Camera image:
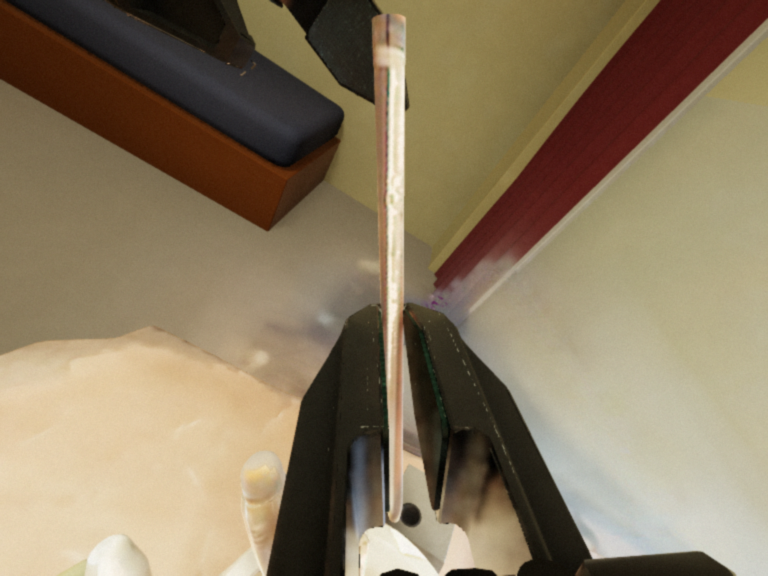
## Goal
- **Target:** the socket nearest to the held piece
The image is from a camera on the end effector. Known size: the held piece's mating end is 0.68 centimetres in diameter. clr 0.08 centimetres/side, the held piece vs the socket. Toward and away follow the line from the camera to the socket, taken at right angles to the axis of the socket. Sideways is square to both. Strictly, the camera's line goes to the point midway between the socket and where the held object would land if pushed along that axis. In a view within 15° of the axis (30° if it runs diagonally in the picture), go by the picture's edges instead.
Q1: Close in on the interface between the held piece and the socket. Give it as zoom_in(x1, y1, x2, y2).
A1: zoom_in(330, 460, 430, 560)
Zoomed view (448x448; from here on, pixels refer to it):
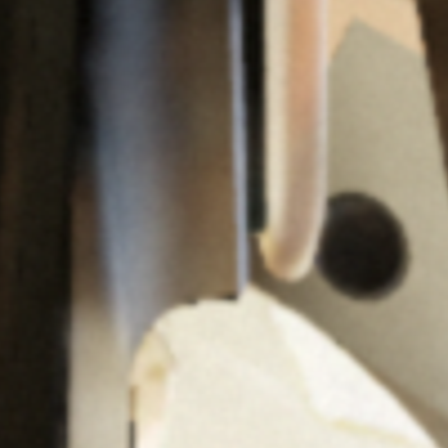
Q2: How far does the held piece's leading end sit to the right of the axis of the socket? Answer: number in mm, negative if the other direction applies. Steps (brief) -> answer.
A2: Leading end at x=288, y=253, socket at x=359, y=245
Gap along the axis ≈ 2.4 mm
Pushed straight in, it lands at x=284, y=268
Its miss has a component of 64.7 px left
Scale that way ≈ 10.72 px/mm
Offset = 64.7 / 10.72 = 6.0 mm
Answer: -6.0
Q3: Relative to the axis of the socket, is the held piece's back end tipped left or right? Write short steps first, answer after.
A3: Leading end at x=288, y=253
20 mm back along its center line: x=287, y=118
If it were straight, that would be at x=331, y=124
The difference has a component of 43.6 px left
At about 11.46 px/mm, that's 43.6 / 11.46 = 3.8 mm
Its back end leans asin(3.8 / 20) = 11° that way, so its leading end points right
Answer: Left
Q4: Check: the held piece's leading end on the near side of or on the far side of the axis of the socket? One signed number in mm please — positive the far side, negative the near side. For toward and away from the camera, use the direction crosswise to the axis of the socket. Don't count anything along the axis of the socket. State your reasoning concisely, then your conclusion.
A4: Leading end at x=288, y=253, socket at x=359, y=245
Gap along the axis ≈ 2.4 mm
Pushed straight in, it lands at x=284, y=268
Its miss has a component of 57.1 px to the near side
Scale that way ≈ 10.19 px/mm
Offset = 57.1 / 10.19 = 5.6 mm
Answer: -5.6
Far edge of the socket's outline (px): x=372, y=205
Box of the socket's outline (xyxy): [317, 200, 401, 292]
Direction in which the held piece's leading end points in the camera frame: [0.02, 0.91, 0.42]
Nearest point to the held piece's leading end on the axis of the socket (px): x=364, y=230
